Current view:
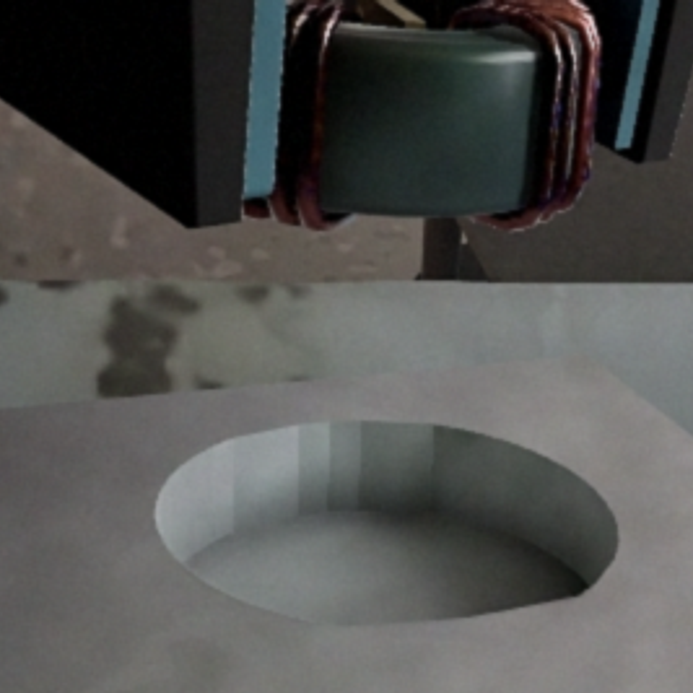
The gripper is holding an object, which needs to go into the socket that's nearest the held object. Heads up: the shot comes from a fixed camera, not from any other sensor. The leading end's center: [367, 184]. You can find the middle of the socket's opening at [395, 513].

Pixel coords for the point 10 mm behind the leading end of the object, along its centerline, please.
[370, 62]
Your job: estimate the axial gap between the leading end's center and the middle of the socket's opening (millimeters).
29.1
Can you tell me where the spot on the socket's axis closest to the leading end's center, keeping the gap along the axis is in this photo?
[410, 203]
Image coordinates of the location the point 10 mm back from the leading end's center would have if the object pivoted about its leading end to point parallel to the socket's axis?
[371, 62]
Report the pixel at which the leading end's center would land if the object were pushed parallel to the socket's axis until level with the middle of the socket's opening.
[356, 491]
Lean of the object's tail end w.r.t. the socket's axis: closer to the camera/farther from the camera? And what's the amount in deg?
0 deg
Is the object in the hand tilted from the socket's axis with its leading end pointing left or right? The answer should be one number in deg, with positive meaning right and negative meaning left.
1
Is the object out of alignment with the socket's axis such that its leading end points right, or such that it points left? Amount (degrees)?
1 deg right
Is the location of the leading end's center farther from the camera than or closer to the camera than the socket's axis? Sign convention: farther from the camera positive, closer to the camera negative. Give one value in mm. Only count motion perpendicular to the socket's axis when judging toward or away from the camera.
4.1
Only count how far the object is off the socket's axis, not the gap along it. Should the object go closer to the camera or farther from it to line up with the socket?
Closer
